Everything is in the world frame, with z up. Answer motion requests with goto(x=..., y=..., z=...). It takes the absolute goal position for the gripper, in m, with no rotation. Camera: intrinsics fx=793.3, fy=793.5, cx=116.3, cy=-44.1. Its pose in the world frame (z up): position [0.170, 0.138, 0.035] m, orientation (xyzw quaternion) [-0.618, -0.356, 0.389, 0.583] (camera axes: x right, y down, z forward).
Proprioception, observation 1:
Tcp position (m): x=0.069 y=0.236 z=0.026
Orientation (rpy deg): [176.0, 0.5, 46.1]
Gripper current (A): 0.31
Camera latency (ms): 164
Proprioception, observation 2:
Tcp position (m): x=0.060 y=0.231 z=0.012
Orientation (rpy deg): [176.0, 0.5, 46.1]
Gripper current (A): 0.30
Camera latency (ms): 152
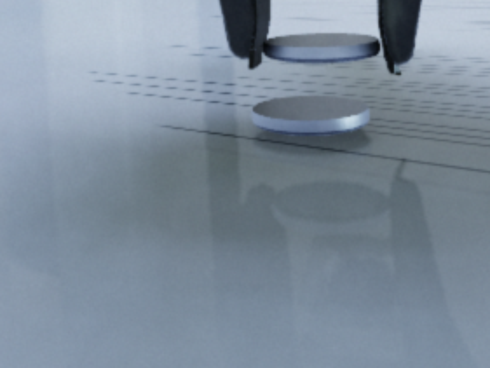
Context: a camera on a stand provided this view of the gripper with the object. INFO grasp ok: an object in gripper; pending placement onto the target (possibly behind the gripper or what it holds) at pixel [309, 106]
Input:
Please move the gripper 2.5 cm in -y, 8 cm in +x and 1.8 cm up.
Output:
goto(x=0.140, y=0.206, z=0.030)

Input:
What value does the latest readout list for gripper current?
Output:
0.30 A

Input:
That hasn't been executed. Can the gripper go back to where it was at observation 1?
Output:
goto(x=0.069, y=0.236, z=0.026)
